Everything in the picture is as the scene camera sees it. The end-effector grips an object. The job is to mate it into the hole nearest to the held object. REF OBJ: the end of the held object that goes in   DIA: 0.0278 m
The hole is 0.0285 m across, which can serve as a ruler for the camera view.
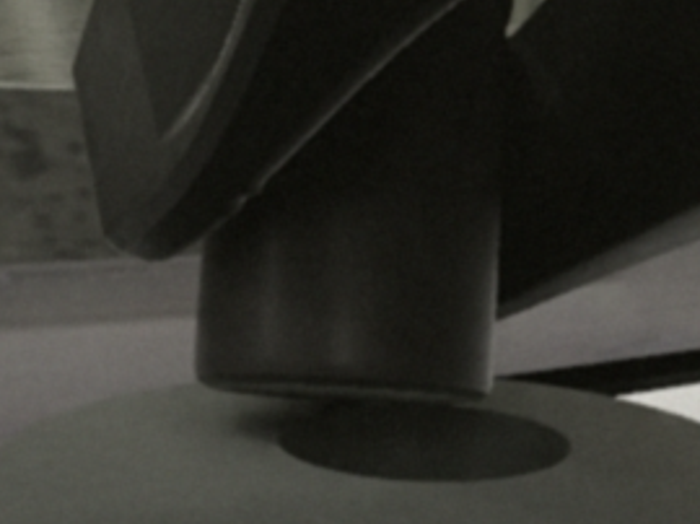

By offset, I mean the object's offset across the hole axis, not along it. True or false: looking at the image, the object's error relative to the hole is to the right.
False

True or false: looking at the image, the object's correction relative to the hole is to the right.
True

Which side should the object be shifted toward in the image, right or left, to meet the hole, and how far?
Right, 8 mm

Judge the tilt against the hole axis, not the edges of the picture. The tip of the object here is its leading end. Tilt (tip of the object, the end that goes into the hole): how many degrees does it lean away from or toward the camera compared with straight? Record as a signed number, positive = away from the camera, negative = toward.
-15.7°
